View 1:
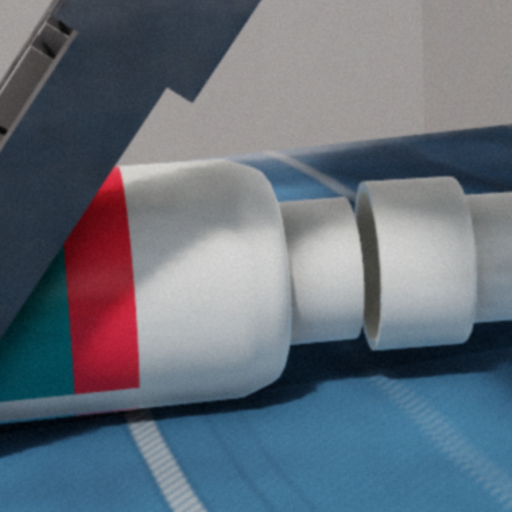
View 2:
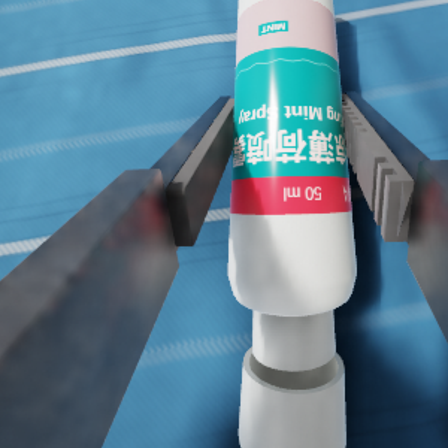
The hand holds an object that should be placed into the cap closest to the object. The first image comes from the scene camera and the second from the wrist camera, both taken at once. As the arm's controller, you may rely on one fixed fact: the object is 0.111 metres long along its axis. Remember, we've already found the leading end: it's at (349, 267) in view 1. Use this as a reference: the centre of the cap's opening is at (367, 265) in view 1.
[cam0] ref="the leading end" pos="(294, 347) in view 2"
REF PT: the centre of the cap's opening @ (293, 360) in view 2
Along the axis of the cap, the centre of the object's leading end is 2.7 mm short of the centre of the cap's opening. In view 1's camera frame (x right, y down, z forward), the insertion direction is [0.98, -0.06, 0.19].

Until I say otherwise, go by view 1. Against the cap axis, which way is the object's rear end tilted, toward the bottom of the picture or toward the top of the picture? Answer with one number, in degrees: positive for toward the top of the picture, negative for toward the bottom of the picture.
-1.0
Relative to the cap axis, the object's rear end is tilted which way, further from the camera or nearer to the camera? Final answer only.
nearer
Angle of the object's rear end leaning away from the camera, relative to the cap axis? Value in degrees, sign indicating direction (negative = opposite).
-2.9
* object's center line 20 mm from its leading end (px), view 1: (210, 279)
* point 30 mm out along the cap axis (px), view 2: (295, 227)
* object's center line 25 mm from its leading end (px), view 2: (291, 236)
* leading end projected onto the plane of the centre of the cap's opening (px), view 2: (293, 360)
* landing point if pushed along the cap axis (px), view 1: (367, 266)
